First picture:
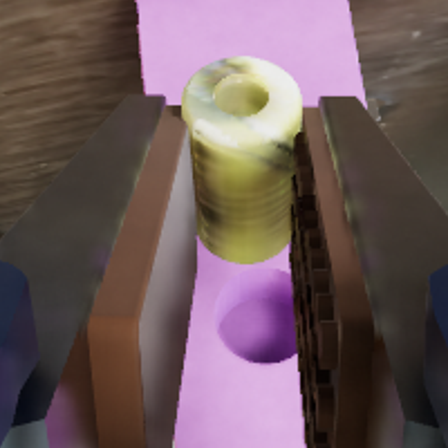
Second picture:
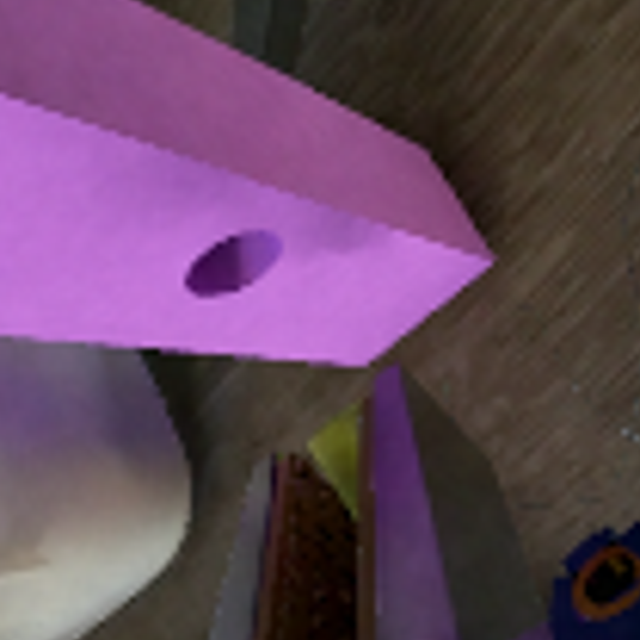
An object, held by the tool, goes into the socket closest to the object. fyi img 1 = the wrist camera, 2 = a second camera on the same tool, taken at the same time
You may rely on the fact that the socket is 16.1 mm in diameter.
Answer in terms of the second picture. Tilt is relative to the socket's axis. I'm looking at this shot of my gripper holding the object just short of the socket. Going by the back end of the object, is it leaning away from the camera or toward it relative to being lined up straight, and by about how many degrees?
Away from the camera, 10°

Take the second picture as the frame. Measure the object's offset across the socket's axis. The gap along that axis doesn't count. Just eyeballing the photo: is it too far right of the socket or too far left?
It's too far right.

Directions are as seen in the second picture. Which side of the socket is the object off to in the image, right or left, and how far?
Right, 3 mm

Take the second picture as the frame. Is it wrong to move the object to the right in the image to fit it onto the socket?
Yes
